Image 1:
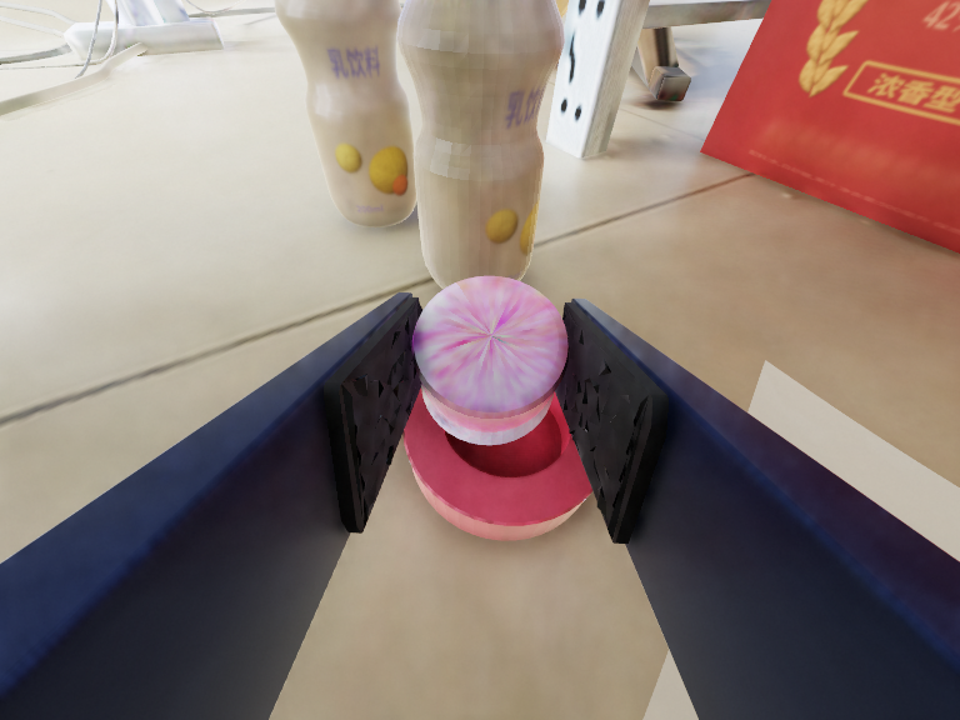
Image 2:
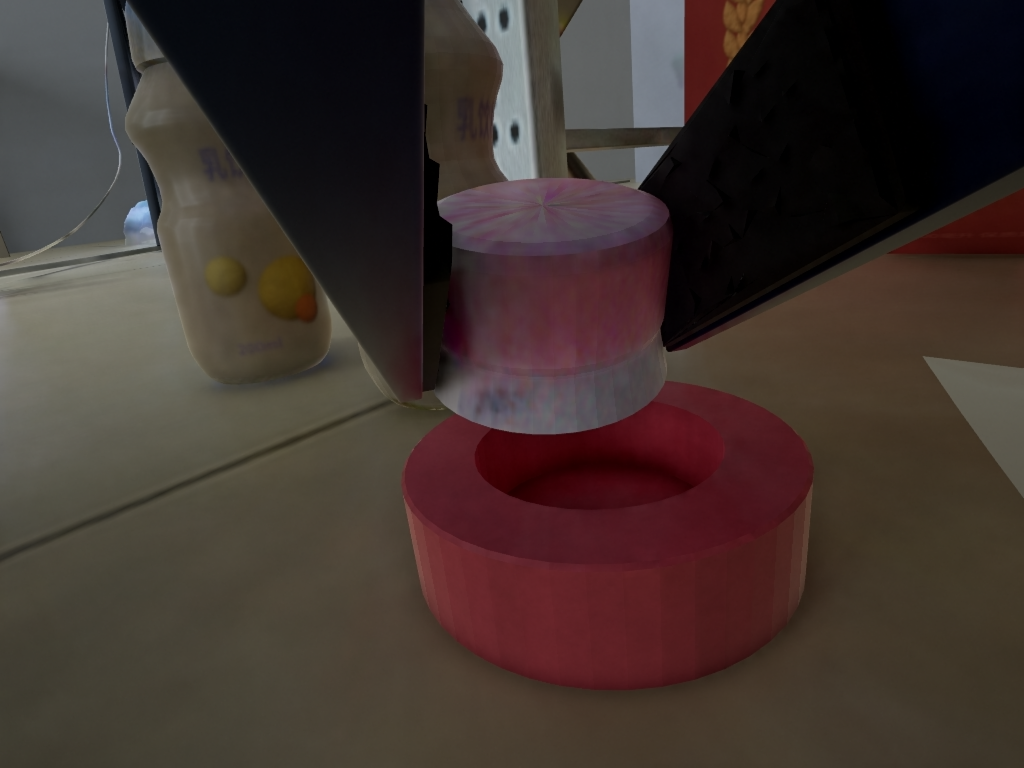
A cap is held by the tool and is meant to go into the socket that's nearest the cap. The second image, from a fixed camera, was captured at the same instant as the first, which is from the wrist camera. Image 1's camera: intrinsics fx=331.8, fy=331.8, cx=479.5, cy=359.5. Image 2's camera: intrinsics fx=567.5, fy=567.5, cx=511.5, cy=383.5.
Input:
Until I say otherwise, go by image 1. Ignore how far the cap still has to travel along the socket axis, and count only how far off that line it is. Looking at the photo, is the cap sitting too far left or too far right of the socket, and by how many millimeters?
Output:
Too far left, 7 mm

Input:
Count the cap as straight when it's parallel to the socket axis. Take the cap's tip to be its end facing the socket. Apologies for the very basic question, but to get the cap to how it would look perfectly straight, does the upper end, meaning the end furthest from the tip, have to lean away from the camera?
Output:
Yes

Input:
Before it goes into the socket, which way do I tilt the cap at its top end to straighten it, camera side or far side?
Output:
Far side

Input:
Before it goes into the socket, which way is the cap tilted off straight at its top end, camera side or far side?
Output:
Camera side

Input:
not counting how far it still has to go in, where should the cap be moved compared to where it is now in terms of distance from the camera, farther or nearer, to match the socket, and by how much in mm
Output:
nearer, 2 mm
